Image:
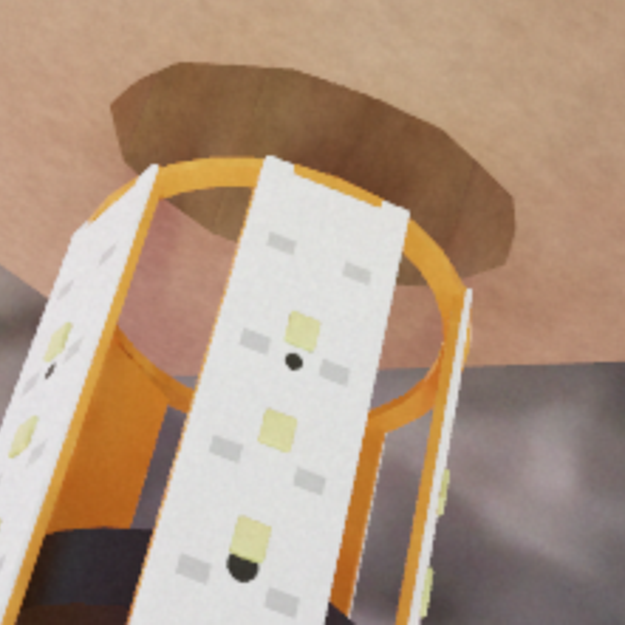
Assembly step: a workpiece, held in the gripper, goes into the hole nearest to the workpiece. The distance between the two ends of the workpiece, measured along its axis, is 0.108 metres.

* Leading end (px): (270, 303)
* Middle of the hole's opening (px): (310, 182)
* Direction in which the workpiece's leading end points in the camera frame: [0.22, -0.67, 0.71]
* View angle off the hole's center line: 64°
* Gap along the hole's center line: 13.0 mm
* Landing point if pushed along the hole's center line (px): (309, 189)

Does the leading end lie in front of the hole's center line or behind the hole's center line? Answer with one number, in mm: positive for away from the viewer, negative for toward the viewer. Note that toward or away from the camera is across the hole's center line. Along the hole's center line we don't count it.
1.7

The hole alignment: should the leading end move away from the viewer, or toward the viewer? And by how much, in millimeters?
Toward, 1.7 mm

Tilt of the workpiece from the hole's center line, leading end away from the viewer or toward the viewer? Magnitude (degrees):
Away, 18°
